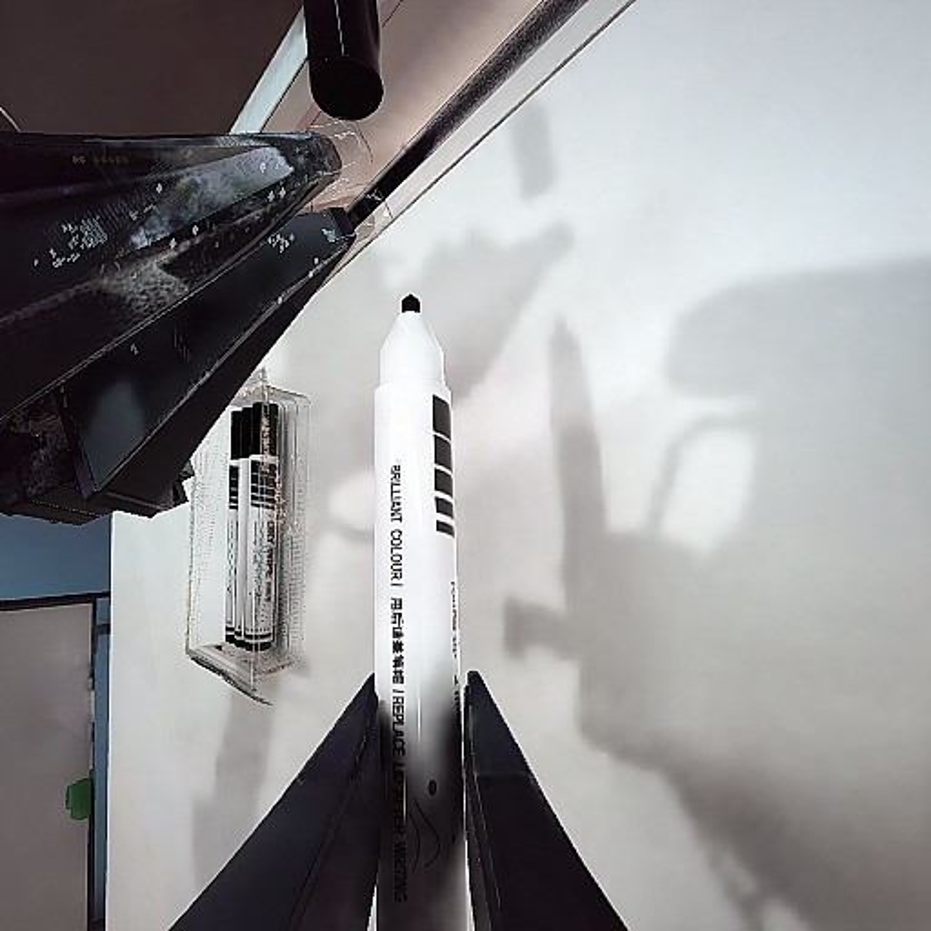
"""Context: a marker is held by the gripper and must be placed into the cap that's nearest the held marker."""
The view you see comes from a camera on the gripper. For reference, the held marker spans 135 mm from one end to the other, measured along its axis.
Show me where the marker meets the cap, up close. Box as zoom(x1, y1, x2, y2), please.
zoom(110, 0, 660, 550)
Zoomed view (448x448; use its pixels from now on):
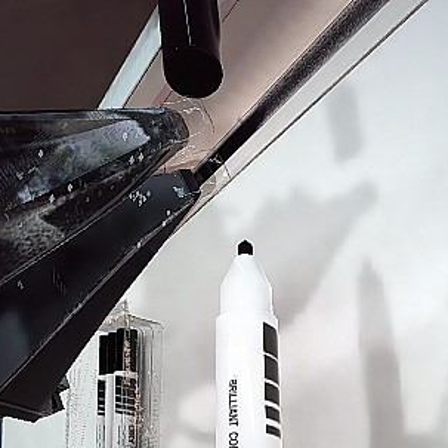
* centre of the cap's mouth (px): (193, 74)
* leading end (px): (245, 239)
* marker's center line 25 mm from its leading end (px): (246, 328)
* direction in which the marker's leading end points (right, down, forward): [-0.04, -0.97, 0.23]
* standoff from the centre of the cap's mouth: 41.2 mm
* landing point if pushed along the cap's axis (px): (229, 111)
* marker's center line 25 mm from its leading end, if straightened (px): (255, 328)
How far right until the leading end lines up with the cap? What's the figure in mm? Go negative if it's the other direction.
-8.4
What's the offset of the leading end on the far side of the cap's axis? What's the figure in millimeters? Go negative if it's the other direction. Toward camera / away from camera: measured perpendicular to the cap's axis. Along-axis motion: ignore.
12.0
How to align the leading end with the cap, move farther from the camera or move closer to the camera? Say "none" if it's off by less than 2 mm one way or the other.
closer
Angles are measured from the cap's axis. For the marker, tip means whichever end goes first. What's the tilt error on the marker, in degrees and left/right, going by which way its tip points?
5° right
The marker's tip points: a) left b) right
b
